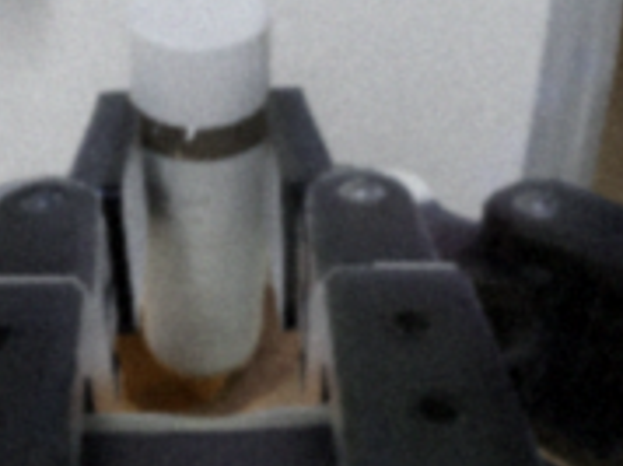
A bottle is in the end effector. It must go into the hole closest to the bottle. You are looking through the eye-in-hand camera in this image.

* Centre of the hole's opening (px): [166, 355]
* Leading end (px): [202, 336]
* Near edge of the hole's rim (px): [163, 412]
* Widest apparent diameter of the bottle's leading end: 111 px
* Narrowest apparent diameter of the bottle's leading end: 88 px
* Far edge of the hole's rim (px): [168, 303]
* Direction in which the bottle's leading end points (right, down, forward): [0.03, 0.81, 0.59]
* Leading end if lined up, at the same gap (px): [166, 350]
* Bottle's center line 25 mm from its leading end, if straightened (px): [207, 264]
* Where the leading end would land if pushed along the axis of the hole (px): [202, 341]

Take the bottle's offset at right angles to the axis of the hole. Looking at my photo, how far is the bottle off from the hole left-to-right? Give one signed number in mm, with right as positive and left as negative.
+7 mm

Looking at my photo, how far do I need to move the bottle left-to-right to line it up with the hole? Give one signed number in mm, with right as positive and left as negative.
-7 mm

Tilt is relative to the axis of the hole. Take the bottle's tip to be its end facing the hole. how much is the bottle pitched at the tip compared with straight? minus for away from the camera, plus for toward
+4°

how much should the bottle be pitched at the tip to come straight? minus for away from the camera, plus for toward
-4°

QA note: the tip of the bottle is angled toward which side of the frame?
Right

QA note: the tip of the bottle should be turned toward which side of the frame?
Left

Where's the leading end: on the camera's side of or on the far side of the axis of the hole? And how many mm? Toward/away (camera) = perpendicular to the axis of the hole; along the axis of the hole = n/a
4 mm to the far side
